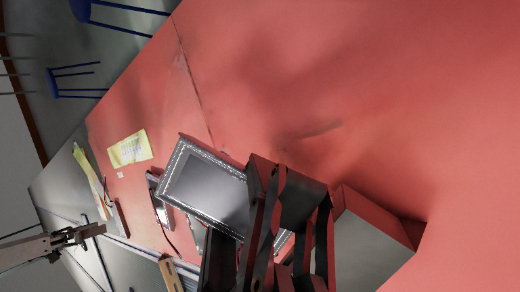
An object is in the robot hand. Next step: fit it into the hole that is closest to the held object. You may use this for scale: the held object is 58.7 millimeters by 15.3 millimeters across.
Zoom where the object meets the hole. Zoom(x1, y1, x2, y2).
zoom(150, 62, 380, 292)
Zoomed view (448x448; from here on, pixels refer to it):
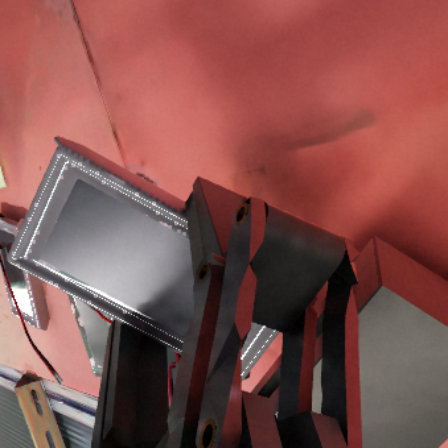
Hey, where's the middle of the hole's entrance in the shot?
(287, 365)
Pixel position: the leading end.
(282, 332)
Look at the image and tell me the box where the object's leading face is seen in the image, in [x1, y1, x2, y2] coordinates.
[248, 280, 320, 381]
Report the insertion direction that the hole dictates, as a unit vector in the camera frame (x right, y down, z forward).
[0.84, 0.54, -0.09]
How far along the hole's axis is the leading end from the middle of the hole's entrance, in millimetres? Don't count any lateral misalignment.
8 mm
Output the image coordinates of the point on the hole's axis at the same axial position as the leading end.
(270, 353)
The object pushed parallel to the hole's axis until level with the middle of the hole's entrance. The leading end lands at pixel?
(299, 343)
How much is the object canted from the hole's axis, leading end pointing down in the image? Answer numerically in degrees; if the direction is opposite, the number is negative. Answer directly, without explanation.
-5
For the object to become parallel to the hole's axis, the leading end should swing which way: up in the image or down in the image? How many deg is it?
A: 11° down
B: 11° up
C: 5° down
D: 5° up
C
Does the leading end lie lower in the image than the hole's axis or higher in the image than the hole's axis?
higher
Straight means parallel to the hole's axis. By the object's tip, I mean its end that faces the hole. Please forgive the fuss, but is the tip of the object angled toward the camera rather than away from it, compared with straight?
No
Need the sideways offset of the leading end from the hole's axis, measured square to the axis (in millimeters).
10
